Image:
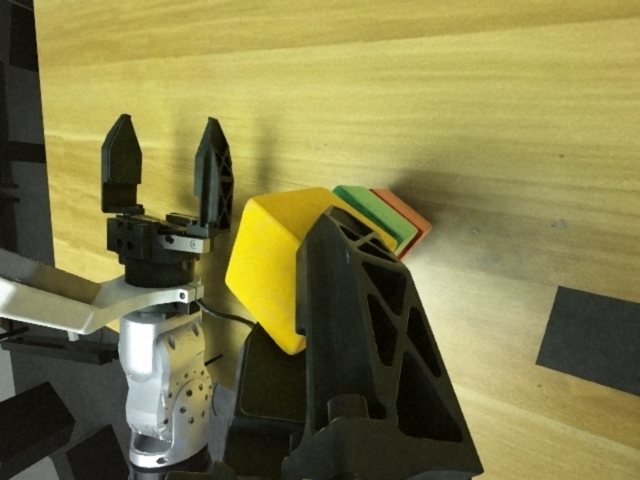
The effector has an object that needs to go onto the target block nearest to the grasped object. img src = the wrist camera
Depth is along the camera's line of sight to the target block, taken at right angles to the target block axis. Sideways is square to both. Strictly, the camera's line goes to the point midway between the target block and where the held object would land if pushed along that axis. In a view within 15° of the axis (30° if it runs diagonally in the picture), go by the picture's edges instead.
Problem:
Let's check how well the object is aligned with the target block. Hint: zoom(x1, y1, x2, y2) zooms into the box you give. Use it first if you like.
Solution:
zoom(240, 170, 470, 400)
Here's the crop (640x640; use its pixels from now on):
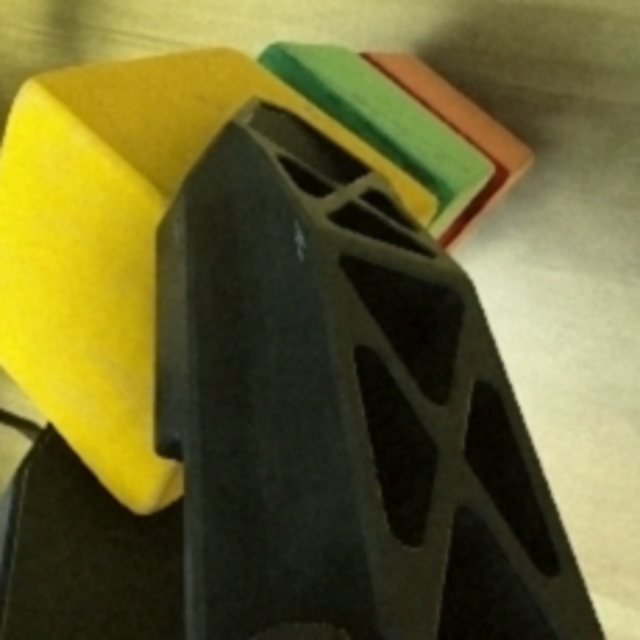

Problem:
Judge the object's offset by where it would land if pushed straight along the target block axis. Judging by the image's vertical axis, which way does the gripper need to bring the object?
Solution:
Up

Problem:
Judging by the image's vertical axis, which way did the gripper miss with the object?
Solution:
Down

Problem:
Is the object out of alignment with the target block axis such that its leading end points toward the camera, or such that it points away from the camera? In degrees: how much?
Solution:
Toward, 14°

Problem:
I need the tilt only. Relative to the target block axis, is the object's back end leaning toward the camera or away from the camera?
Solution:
Away

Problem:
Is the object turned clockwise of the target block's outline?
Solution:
No.

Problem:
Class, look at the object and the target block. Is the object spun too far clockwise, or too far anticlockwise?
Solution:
anticlockwise

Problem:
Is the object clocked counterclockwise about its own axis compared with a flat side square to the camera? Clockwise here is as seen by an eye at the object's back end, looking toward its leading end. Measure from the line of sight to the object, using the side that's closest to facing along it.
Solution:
Yes

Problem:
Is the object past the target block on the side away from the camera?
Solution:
No

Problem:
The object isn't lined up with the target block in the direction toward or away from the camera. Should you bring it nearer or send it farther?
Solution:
Farther

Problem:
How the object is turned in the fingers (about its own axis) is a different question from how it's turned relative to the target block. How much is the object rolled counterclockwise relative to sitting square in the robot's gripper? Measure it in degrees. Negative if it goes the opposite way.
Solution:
7

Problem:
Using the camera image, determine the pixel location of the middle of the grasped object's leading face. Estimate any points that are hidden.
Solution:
(277, 222)

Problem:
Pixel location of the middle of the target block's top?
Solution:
(287, 206)

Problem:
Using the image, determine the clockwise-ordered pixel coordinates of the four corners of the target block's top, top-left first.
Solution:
(266, 36), (457, 193), (307, 370), (145, 216)

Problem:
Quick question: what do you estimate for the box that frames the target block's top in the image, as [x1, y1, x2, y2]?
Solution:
[145, 36, 457, 370]

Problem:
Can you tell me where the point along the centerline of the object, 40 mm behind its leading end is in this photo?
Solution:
(79, 305)

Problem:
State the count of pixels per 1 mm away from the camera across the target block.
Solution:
5.4

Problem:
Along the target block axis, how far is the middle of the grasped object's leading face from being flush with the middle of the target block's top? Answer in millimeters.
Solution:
13.8 mm

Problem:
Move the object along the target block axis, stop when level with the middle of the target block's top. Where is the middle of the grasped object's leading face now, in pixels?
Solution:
(310, 208)
